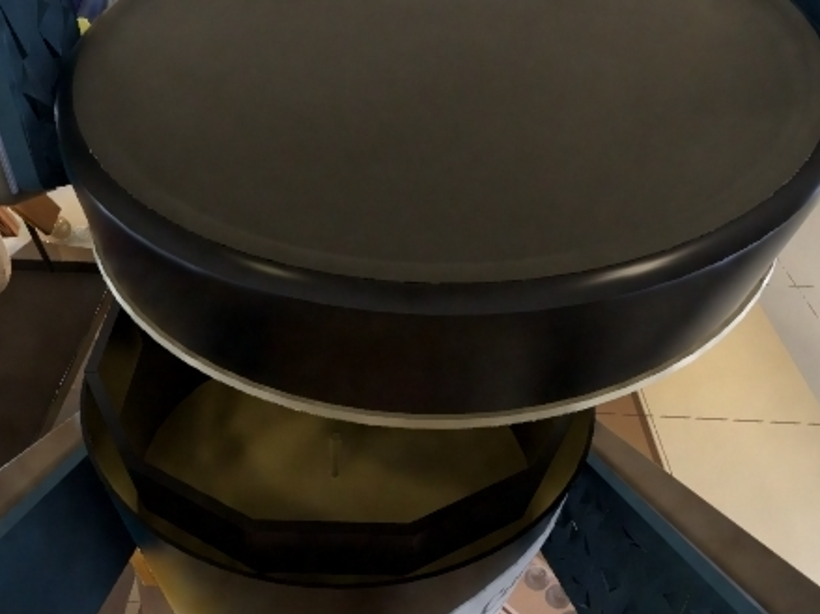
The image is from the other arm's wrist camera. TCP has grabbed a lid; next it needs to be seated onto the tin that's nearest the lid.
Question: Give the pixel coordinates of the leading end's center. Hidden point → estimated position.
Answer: (419, 165)
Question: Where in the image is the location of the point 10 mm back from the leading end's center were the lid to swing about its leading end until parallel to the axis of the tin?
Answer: (436, 37)
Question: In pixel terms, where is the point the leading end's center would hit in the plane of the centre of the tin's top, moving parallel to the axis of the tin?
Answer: (401, 303)
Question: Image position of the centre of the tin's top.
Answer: (336, 334)
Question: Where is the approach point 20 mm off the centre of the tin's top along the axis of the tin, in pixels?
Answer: (340, 142)
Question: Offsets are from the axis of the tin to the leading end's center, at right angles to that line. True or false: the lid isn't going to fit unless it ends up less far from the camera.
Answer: True
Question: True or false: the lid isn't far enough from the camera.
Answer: False
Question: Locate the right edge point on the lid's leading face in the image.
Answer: (767, 169)
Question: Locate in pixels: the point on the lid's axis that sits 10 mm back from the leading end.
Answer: (432, 42)
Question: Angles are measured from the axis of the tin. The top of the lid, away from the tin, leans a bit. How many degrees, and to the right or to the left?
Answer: 2° to the left
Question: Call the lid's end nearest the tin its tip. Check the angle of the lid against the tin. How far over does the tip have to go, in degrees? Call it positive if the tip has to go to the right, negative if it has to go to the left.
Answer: -2°
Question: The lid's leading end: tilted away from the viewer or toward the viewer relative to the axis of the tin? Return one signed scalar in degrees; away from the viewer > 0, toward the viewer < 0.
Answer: 7
